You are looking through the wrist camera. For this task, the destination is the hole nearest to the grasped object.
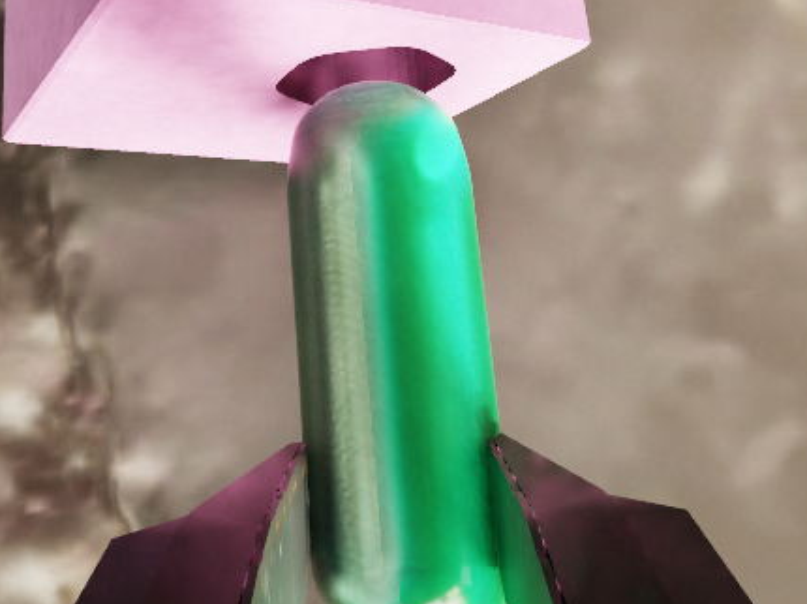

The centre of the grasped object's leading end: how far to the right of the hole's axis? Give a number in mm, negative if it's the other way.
0.3
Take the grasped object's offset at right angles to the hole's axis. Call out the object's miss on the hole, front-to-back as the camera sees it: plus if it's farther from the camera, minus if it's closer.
-2.1 mm
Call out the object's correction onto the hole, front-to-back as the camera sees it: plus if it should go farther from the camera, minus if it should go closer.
+2.1 mm
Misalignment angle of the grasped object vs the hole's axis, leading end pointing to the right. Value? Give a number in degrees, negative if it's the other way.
0.4
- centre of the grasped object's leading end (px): (368, 86)
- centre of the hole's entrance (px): (365, 79)
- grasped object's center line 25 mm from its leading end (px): (386, 295)
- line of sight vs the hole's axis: 69.8 degrees
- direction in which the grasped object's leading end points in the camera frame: [-0.08, -0.96, 0.27]
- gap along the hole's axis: 1.7 mm
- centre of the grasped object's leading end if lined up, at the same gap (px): (366, 92)
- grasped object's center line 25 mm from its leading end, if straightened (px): (388, 295)
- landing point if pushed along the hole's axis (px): (367, 73)
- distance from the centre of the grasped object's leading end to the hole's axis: 2.1 mm
